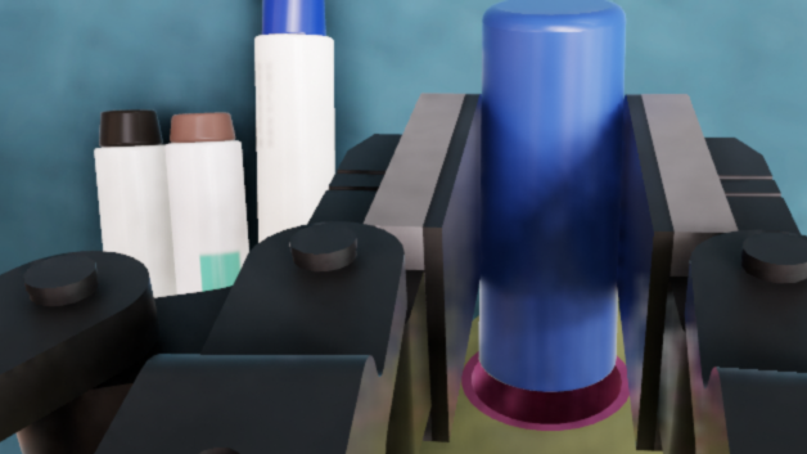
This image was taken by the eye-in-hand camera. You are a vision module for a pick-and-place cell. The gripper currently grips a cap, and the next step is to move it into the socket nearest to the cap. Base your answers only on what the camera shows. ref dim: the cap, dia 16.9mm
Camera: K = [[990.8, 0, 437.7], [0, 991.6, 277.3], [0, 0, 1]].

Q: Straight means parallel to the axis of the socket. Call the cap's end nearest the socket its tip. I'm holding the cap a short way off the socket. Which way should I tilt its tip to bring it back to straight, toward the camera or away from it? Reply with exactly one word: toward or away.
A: away
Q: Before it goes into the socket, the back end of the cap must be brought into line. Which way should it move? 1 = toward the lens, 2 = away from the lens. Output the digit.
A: 1
